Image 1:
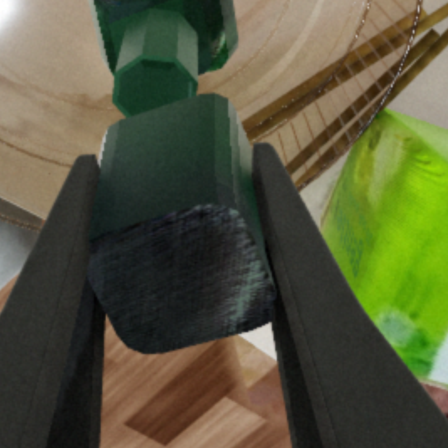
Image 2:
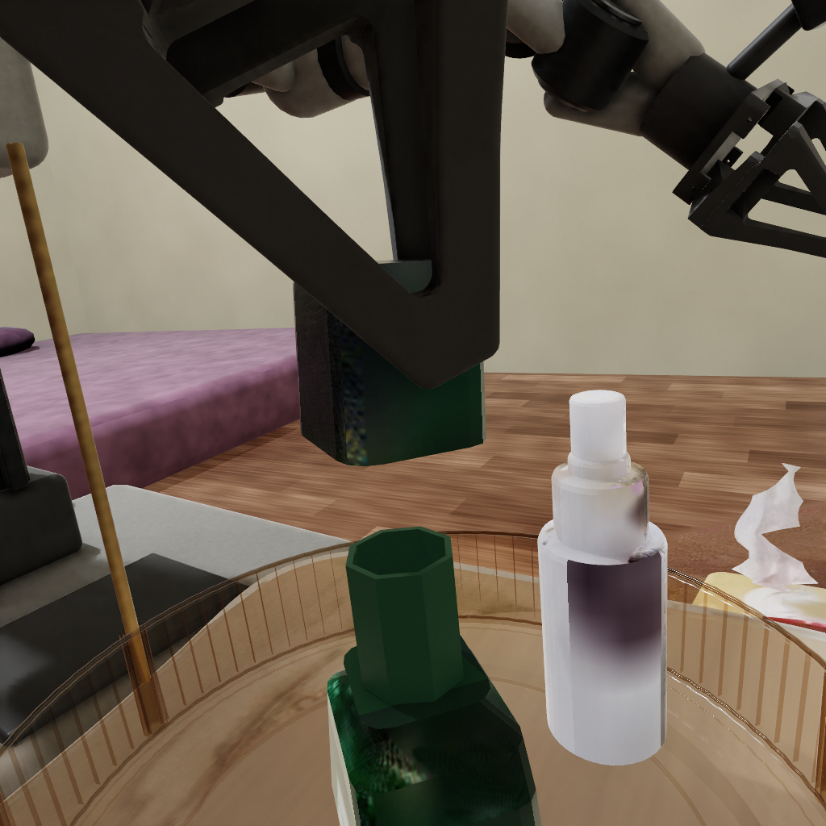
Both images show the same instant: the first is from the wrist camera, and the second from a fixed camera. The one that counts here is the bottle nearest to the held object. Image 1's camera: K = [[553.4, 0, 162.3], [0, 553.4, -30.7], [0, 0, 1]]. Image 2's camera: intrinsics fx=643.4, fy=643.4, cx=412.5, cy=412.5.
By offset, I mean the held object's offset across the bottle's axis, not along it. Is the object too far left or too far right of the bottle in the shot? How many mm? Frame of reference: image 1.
Right, 7.9 mm
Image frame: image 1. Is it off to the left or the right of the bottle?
right
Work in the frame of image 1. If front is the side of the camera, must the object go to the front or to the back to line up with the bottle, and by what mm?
To the back, 0.8 mm.
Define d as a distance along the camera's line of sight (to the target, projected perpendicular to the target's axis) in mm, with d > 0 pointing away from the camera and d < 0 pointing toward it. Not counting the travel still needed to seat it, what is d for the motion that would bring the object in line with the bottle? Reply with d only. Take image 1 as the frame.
0.8
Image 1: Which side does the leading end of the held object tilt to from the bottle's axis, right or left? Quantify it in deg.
1 deg right
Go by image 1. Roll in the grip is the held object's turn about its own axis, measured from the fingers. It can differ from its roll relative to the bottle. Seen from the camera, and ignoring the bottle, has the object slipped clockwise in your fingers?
No
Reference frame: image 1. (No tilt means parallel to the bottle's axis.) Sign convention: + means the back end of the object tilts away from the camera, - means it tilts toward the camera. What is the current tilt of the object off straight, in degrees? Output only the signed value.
-4
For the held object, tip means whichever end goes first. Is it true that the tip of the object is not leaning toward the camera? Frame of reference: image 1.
Yes
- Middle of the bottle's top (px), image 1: (154, 92)
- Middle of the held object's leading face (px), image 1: (183, 162)
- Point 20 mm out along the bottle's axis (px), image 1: (149, 139)
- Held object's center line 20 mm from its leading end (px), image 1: (181, 229)
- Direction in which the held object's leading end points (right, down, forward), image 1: [0.05, -0.27, 0.96]
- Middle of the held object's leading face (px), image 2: (390, 434)
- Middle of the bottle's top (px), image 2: (399, 550)
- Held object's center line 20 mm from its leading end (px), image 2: (385, 329)
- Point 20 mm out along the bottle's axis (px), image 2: (389, 462)
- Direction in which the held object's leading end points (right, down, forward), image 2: [0.03, 0.97, 0.25]
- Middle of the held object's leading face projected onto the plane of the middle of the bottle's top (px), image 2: (405, 568)
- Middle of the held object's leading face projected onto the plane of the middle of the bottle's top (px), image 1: (184, 92)
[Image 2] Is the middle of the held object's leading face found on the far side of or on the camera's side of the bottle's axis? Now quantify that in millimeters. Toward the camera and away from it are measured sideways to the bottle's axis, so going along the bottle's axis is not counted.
8.0 mm to the camera's side
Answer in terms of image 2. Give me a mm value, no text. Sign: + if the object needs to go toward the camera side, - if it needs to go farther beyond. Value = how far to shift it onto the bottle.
-8.0
